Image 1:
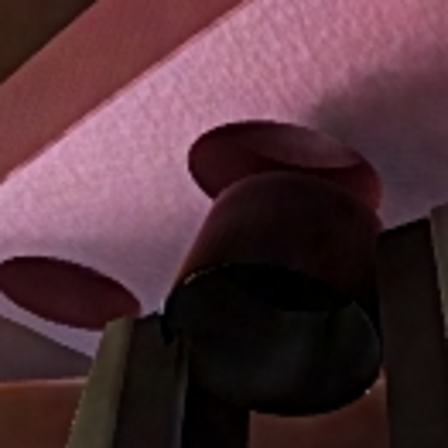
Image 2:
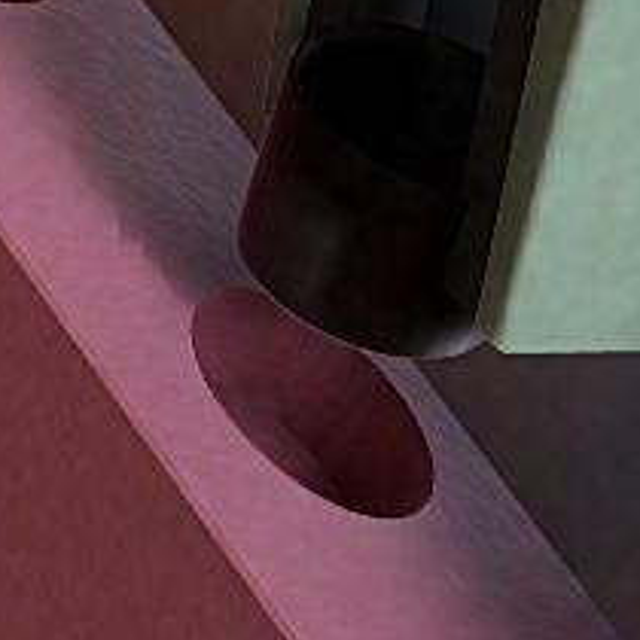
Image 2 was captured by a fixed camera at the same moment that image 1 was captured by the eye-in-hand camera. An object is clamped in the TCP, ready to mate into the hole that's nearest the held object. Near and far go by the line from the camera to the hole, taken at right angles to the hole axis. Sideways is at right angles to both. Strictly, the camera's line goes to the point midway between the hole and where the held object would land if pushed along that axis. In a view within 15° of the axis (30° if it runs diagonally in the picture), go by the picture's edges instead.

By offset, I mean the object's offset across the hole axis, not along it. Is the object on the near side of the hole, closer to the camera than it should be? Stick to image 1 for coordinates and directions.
Yes
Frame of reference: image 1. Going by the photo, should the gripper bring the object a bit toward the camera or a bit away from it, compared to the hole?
A bit away from the camera, 4 mm.
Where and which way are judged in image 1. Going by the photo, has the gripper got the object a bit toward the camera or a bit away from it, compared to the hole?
A bit toward the camera, 4 mm.
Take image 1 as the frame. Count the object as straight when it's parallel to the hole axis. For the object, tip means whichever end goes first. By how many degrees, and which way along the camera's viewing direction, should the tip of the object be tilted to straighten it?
16° toward the camera
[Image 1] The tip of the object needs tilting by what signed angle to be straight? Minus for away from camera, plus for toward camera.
+16°
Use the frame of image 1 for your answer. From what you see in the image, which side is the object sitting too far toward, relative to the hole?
The right
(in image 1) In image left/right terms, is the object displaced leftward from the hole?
No
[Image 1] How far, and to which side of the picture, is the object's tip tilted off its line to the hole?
2° to the right
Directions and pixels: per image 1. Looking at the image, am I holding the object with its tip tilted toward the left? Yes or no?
No
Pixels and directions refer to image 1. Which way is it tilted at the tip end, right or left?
right
